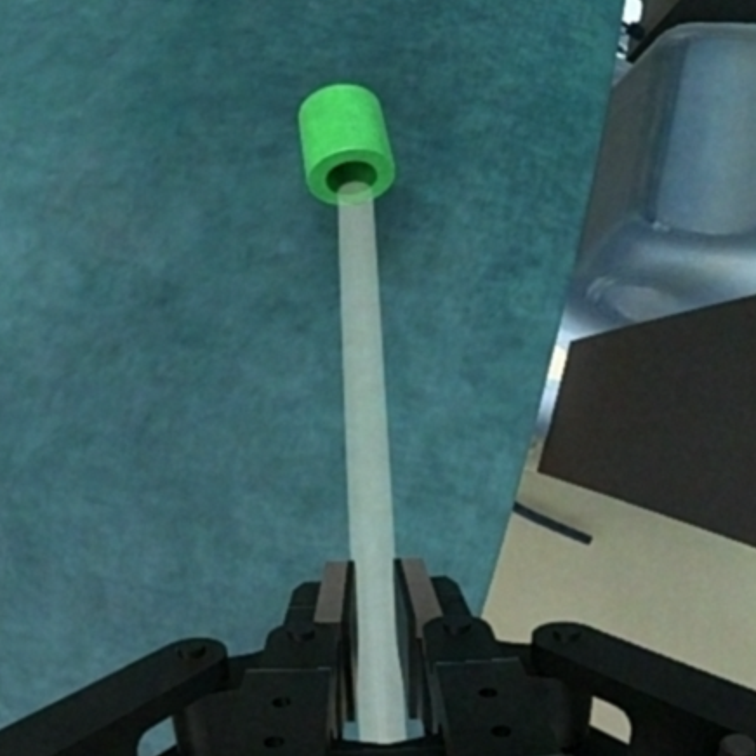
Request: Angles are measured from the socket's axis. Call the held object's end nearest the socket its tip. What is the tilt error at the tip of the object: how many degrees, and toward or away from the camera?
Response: 3.7° away from the camera
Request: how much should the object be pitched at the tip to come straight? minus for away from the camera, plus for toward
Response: +3.7°
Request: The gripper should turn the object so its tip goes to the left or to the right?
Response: So the tip goes to the left.
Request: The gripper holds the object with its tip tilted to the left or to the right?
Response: The tip is tilted to the right.
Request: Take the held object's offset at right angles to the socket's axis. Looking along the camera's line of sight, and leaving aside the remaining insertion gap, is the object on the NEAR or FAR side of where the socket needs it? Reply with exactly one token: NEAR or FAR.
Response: FAR
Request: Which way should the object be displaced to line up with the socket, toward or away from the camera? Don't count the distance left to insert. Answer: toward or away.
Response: toward
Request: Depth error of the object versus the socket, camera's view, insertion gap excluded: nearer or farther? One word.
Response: farther
